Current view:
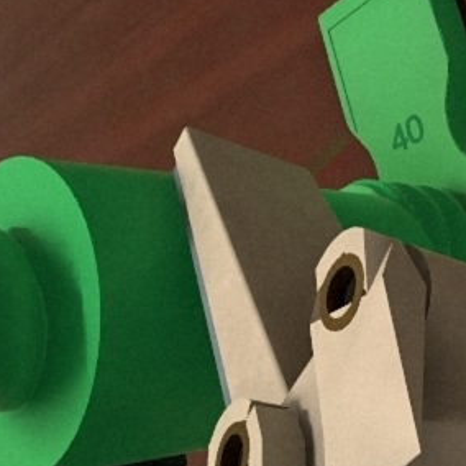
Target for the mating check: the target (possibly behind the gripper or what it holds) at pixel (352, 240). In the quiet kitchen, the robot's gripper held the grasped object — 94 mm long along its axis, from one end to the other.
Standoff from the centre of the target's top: 3.0 mm
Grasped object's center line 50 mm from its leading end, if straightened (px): [120, 315]
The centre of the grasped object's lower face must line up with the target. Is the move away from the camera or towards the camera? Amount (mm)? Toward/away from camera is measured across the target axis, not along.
Away, 3.7 mm
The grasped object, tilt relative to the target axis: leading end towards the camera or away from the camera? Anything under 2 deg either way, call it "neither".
neither
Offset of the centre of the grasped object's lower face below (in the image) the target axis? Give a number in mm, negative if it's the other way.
12.4
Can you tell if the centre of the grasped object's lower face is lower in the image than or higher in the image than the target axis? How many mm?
Lower, 12.4 mm
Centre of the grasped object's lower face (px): [356, 305]
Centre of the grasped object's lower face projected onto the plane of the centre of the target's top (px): [367, 304]
